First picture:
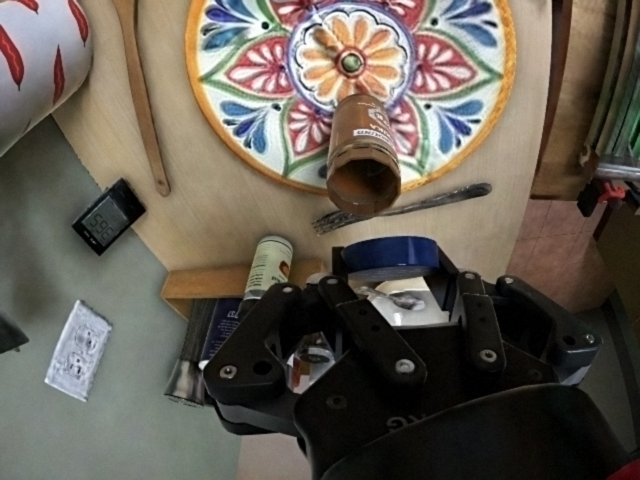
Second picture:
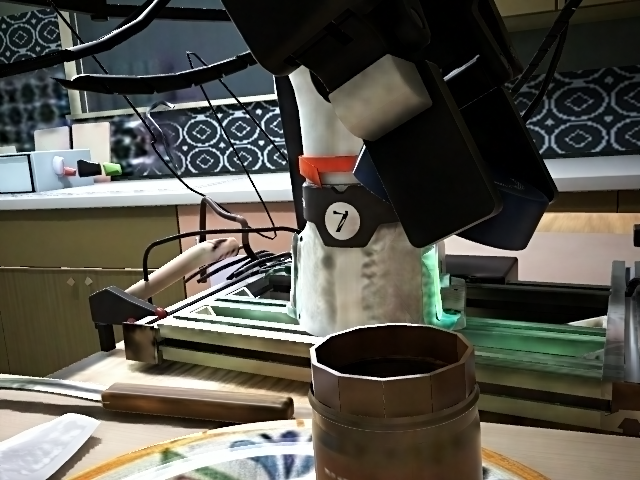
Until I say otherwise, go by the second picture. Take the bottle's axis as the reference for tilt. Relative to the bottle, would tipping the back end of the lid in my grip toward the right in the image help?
No

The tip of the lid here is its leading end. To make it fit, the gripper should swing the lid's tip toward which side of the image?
Right

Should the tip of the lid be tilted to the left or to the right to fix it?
The tip should be tilted to the right.

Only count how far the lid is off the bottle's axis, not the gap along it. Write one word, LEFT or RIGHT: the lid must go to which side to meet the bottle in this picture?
LEFT

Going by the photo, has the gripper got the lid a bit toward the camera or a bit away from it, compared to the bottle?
A bit away from the camera, 8 mm.

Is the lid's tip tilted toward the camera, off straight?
No.

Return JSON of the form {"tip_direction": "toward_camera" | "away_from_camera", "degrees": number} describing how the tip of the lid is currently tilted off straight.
{"tip_direction": "away_from_camera", "degrees": 7.0}
